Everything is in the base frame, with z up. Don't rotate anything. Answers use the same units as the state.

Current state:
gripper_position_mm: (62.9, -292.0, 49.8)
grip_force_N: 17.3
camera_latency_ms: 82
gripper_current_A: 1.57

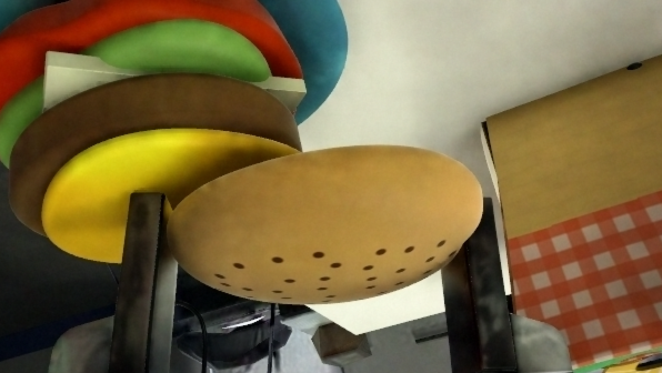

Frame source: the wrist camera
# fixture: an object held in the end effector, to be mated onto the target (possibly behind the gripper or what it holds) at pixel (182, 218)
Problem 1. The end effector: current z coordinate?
49.8 mm

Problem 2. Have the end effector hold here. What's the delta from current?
(0.0, 0.0, 0.0)
